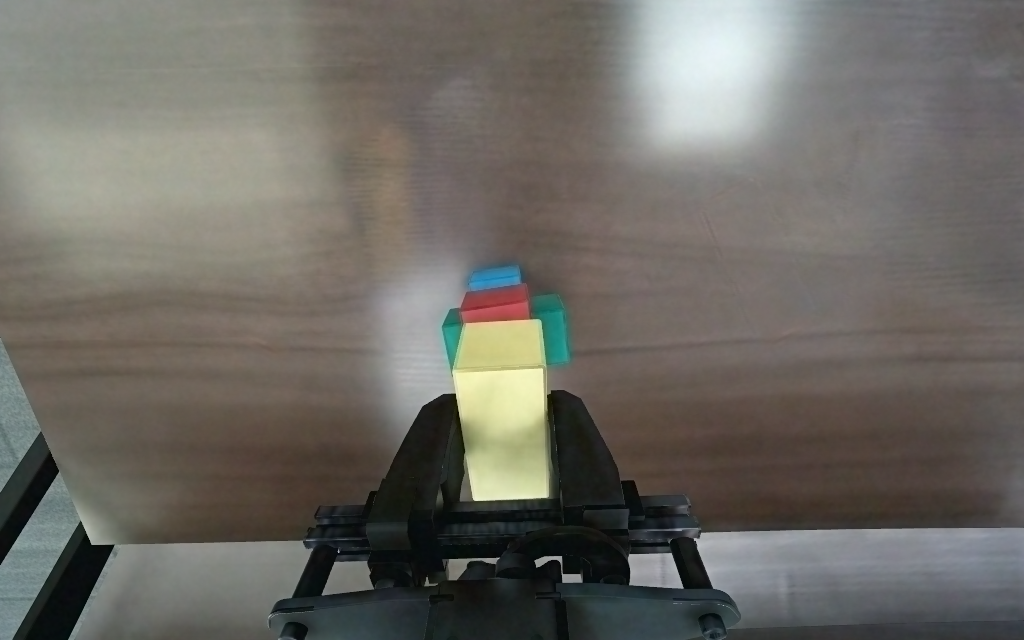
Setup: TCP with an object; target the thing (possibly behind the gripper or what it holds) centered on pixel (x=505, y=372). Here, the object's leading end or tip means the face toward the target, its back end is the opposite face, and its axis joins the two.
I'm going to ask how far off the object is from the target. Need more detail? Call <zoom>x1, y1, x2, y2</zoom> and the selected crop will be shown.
<zoom>340, 220, 580, 460</zoom>
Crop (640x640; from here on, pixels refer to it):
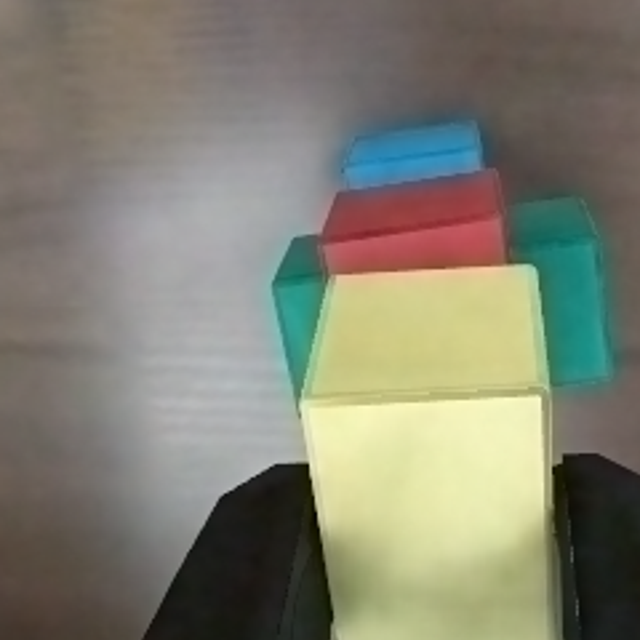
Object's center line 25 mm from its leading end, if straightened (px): [444, 541]

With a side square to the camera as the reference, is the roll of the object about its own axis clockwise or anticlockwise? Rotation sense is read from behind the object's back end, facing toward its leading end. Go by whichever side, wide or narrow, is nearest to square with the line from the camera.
Anticlockwise
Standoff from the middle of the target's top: 14 mm
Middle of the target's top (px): [440, 406]
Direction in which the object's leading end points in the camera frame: [-0.01, -0.50, 0.87]
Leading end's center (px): [445, 447]
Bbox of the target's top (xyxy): [313, 210, 556, 581]

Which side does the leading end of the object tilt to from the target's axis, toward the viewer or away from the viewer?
Toward
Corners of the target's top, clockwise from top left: [313, 238], [506, 210], [556, 558], [382, 581]

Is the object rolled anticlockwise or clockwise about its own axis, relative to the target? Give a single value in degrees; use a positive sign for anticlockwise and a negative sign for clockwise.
-5
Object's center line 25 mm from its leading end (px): [443, 572]
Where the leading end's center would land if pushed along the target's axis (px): [445, 407]
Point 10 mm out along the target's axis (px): [440, 436]
